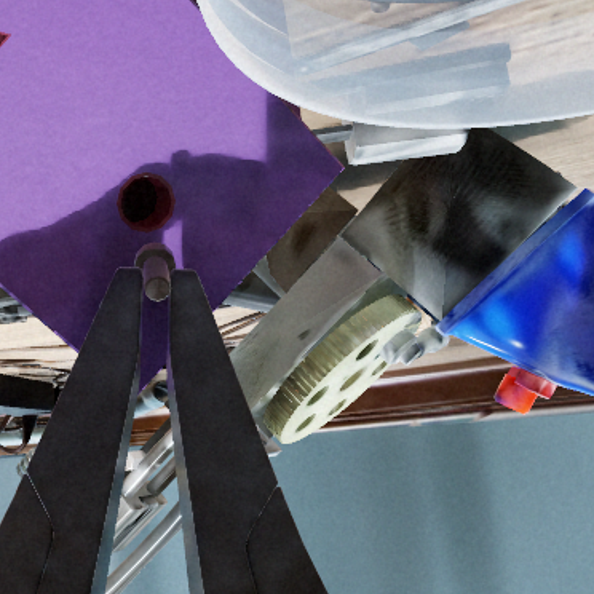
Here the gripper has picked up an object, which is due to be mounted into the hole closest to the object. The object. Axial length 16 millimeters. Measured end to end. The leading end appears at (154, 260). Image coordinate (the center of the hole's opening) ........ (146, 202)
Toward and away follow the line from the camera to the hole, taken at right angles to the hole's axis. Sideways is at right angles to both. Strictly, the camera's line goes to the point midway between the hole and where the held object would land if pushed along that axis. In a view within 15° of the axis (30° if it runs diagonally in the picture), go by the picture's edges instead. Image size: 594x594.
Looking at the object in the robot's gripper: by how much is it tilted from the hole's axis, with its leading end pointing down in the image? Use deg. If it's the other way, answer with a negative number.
-11
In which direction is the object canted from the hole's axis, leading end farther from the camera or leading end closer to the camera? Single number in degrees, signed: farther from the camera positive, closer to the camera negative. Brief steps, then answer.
Leading end at (154, 260)
10 mm back along its center line: (156, 277)
If it were straight, that would be at (171, 270)
The difference has a component of 9.9 px closer to the camera
At about 6.14 px/mm, that's 9.9 / 6.14 = 1.6 mm
Its tail end leans asin(1.6 / 10) = 9° that way, so its leading end points farther from the camera
=> 9
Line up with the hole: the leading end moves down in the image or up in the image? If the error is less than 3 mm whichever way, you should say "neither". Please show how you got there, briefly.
Leading end at (154, 260), hole at (146, 202)
Gap along the axis ≈ 10.6 mm
Pushed straight in, it lands at (139, 251)
Its miss has a component of 47.6 px down in the image
Scale that way ≈ 5.55 px/mm
Offset = 47.6 / 5.55 = 8.6 mm
=> Up
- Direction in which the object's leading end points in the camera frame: [0.03, -0.28, 0.96]
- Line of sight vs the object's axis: 15°
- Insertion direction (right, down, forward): [-0.19, -0.18, 0.96]
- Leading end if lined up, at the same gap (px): (162, 207)
